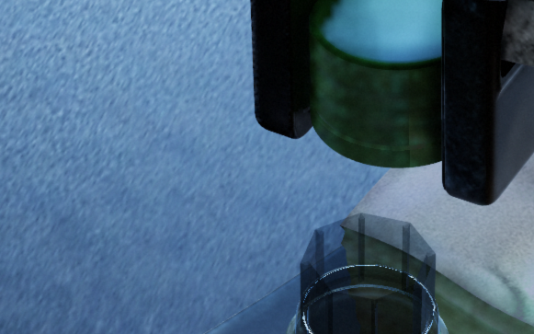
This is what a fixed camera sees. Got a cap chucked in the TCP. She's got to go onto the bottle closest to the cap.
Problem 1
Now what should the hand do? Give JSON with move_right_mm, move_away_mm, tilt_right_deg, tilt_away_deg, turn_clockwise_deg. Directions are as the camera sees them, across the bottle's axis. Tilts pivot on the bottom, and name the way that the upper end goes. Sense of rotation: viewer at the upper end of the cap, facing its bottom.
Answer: {"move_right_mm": -4.2, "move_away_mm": 0.8, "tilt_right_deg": 1, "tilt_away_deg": -4, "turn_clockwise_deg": 0}

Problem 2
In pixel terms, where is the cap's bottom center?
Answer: [399, 114]

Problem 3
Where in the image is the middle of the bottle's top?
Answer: [368, 258]

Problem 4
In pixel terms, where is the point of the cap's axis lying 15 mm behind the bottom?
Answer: [398, 30]

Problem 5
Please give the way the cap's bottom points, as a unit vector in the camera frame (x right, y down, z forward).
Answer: [0.03, 0.78, 0.62]

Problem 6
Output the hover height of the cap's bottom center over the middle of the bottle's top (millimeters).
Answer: 30 mm

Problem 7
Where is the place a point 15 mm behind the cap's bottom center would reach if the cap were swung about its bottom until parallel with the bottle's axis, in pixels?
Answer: [400, 34]

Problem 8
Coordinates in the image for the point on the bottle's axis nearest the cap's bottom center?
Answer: [369, 110]

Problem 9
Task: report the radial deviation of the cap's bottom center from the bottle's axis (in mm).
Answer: 4 mm
